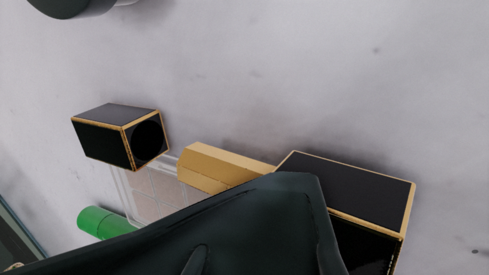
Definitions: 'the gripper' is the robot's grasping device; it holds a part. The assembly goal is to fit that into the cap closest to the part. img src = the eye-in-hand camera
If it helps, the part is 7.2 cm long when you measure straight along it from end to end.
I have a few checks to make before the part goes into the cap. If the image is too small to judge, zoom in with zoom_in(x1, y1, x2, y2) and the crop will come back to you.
zoom_in(70, 10, 310, 250)
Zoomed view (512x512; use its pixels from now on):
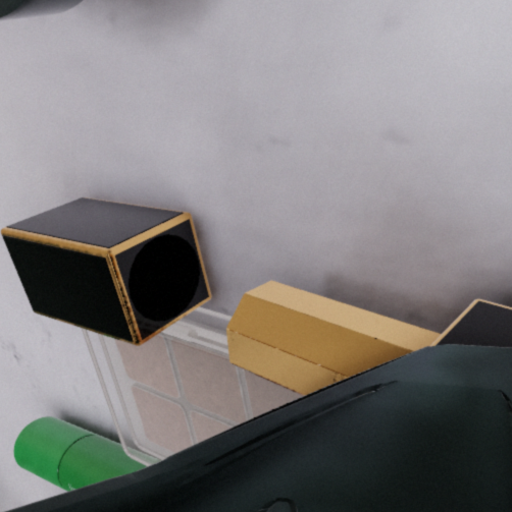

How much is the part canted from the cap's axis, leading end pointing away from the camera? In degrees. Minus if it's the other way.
2

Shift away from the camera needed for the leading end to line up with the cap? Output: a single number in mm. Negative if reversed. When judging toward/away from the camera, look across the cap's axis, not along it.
4

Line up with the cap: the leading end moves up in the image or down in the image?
up

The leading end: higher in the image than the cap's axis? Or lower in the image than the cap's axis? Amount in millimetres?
lower, 5 mm

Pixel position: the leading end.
[261, 327]

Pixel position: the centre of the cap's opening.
[166, 278]

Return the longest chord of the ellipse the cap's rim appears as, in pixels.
88 px

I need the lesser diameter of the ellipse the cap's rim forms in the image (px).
69 px

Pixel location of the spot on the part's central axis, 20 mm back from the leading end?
[350, 360]

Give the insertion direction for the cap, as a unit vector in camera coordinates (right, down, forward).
[-0.86, -0.15, 0.49]

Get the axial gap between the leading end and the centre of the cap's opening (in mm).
31 mm

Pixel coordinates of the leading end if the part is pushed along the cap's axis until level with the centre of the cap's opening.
[146, 297]

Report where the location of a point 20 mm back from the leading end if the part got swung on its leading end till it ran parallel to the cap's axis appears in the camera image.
[355, 351]
